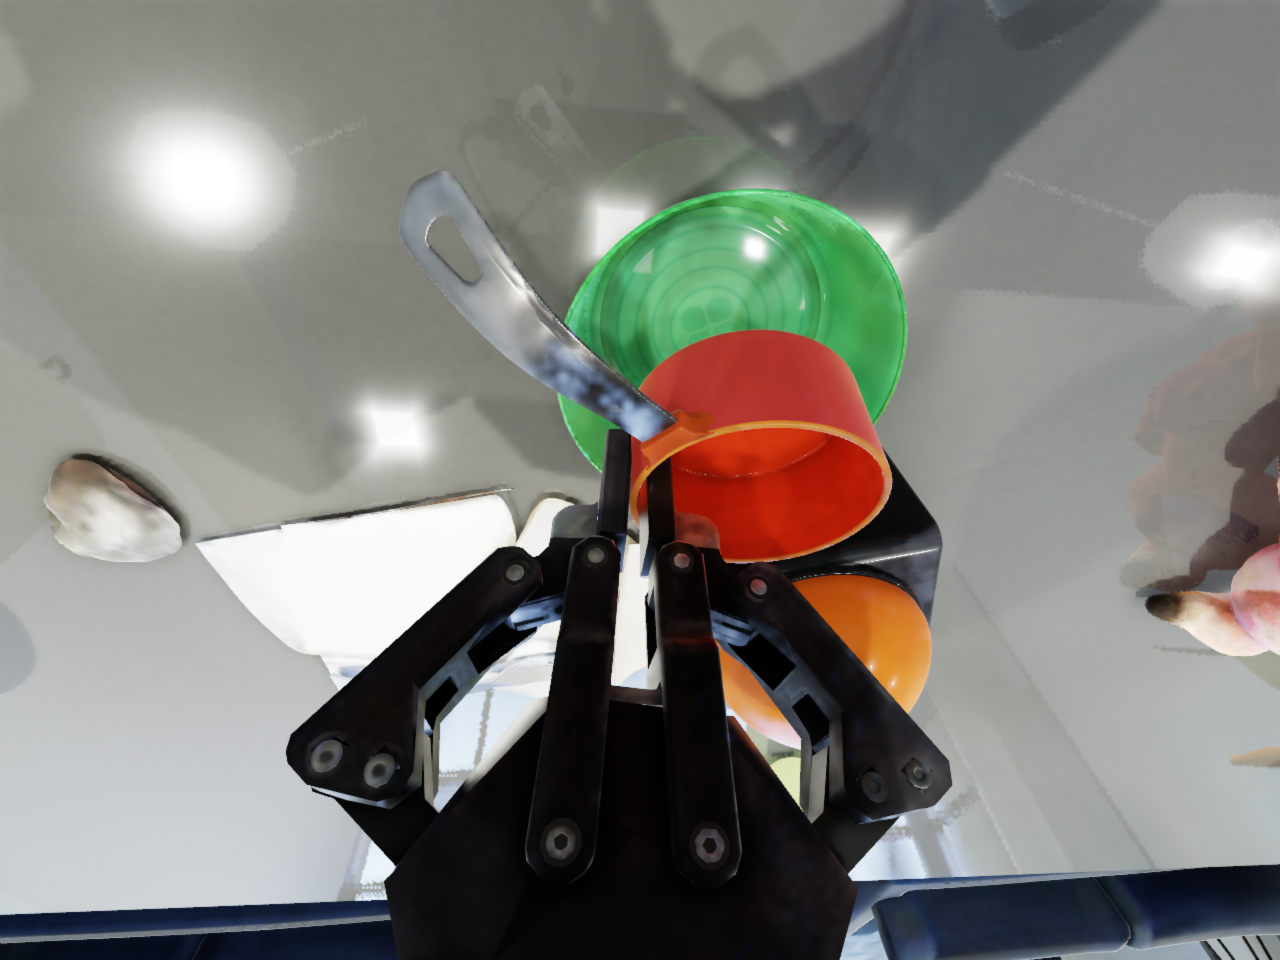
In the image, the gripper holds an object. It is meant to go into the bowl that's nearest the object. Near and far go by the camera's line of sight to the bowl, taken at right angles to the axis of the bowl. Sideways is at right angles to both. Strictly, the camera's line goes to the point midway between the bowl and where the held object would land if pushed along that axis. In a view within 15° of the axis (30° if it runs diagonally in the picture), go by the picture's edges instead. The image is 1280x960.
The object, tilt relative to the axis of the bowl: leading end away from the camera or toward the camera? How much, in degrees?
15 degrees toward

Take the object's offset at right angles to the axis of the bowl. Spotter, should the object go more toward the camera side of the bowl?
Yes

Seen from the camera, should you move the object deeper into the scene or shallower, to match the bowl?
Shallower

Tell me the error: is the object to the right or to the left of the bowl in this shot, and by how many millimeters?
To the left, 1.0 millimeters

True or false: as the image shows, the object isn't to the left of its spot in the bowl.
False
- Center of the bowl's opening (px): (729, 381)
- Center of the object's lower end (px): (736, 408)
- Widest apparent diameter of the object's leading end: 216 px
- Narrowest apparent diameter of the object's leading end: 138 px
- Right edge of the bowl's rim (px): (903, 313)
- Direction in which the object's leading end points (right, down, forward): [-0.02, -0.83, 0.55]
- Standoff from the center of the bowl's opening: 15.4 mm
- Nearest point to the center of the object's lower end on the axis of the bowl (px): (738, 405)
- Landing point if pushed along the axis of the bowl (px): (727, 384)
